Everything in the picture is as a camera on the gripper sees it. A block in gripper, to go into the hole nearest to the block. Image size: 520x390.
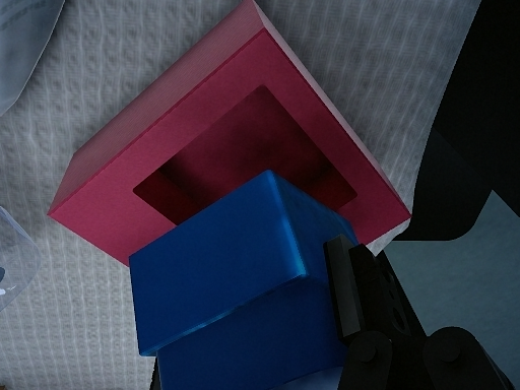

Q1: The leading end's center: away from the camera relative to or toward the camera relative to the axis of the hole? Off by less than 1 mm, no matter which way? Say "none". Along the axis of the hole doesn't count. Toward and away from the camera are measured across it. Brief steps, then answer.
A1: Leading end at x=247, y=238, hole at x=249, y=193
Gap along the axis ≈ 19.4 mm
Pushed straight in, it lands at x=242, y=208
Its miss has a component of 14.3 px away from the camera
Scale that way ≈ 1.88 px/mm
Offset = 14.3 / 1.88 = 7.6 mm
=> Away

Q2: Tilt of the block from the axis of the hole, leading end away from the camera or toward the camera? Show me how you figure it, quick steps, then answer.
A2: If it were straight, the block would be seen about 42° from end-on
It's seen about 65° from end-on
Its back end leans 65 - 42 = 23° away from the camera, so its leading end points toward the camera
=> Toward

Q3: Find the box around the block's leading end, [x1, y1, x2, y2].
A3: [126, 168, 351, 284]

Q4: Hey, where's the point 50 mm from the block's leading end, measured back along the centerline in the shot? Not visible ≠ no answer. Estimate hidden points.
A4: x=283, y=370

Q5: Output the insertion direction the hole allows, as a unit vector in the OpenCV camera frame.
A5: [-0.12, -0.59, 0.80]

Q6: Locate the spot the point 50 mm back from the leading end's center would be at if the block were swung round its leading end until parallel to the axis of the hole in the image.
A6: x=263, y=350
